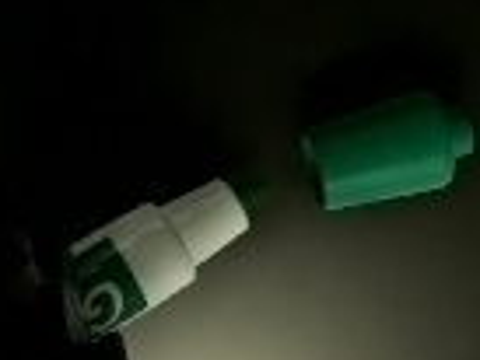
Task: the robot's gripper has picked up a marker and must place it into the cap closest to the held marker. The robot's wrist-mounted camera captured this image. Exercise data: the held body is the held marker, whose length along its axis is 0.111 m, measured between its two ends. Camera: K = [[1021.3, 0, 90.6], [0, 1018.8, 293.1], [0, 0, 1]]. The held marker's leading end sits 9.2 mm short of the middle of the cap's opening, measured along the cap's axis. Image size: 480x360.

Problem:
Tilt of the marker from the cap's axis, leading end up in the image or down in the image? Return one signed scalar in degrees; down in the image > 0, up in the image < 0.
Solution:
-16
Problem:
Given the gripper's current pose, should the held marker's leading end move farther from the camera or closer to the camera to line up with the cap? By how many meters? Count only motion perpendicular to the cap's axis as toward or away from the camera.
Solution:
Unclear from this view: somewhere between 0.010 m closer and 0.007 m farther. I'd look again from closer, or from another side.
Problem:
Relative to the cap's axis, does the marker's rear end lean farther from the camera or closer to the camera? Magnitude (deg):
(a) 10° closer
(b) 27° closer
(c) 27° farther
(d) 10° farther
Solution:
a
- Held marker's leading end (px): (264,184)
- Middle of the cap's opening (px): (313,171)
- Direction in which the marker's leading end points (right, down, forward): [0.85, -0.52, 0.07]
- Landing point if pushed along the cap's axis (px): (311,171)
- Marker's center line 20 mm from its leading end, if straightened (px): (162,211)
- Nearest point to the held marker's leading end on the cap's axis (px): (265,183)
